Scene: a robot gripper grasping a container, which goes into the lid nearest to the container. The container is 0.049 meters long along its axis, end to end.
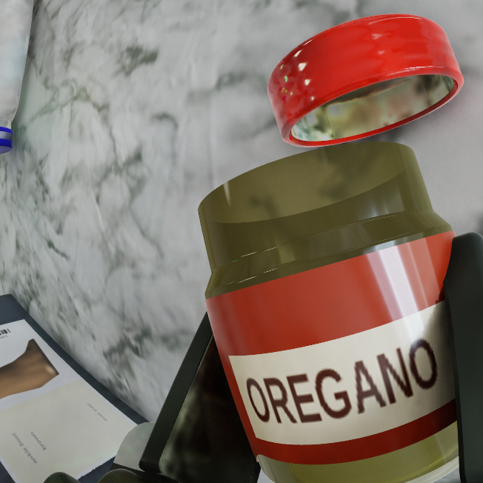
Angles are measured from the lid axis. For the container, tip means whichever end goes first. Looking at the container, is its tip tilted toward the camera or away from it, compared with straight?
away
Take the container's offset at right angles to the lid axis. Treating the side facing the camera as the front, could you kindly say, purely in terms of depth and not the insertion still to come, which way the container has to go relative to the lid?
Toward the back
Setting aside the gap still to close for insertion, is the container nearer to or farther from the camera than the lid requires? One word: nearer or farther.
nearer
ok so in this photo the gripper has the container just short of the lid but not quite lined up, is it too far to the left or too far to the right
too far to the left
